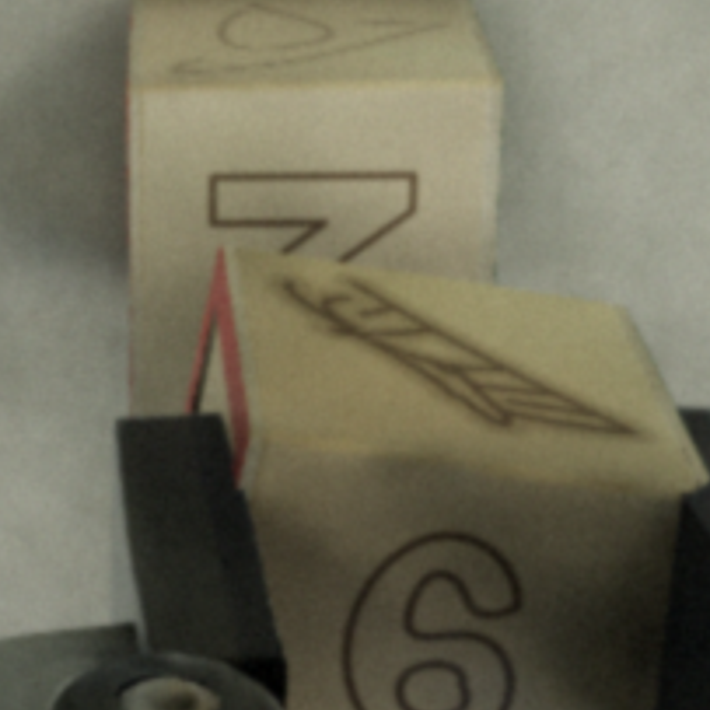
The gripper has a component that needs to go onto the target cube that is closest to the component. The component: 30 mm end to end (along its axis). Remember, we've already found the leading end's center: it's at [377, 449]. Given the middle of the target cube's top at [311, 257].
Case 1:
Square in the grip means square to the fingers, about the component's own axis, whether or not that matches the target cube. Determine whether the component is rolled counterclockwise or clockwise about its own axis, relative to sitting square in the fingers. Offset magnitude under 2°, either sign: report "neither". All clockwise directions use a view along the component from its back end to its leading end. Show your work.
Across its leading end, its midline runs from [182, 420] to [571, 478]
Square in the fingers, that would run from [179, 448] to [577, 451]
So it's rolled about 9° clockwise
So: Clockwise

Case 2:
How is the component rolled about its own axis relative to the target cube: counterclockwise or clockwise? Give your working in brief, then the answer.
Across its leading end, its midline runs from [182, 420] to [571, 478]
Matched to the target cube, that would run from [178, 453] to [577, 446]
So it's rolled about 11° clockwise
So: Clockwise

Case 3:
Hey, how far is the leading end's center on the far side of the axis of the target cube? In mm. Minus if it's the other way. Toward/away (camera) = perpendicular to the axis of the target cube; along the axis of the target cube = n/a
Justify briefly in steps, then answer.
Leading end at [377, 449], target cube at [311, 257]
Gap along the axis ≈ 20.3 mm
Pushed straight on, it lands at [358, 341]
Its miss has a component of 90.1 px farther from the camera
Scale that way ≈ 11.26 px/mm
Offset = 90.1 / 11.26 = 8.0 mm
So: 8.0

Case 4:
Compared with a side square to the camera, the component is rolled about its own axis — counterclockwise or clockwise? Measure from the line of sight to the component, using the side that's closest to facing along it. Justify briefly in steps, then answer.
Across its leading end, its midline runs from [182, 420] to [571, 478]
Square to the camera, that would run from [184, 495] to [574, 403]
So it's rolled about 25° clockwise
So: Clockwise

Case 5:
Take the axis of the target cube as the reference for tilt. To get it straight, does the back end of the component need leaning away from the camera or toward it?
Toward the camera

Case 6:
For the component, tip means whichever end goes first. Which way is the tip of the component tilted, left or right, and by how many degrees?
Left, 2 degrees
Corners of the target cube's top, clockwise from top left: [125, 84], [506, 79], [488, 423], [129, 423]
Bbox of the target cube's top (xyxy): [125, 79, 506, 423]
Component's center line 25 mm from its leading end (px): [422, 628]
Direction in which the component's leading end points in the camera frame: [0.04, -0.42, 0.91]
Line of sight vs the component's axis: 29°
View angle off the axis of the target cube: 22°
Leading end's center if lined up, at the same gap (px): [325, 358]
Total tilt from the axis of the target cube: 3°
